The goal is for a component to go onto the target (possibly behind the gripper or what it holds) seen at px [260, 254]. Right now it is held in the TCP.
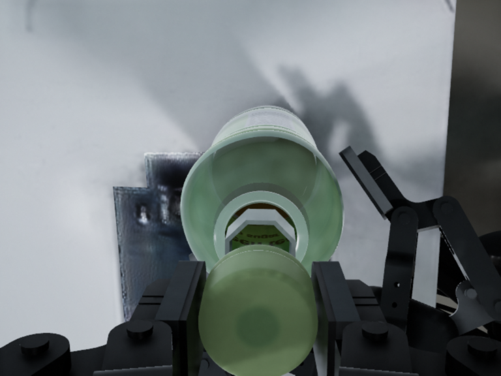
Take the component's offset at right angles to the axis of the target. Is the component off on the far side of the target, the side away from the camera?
Yes
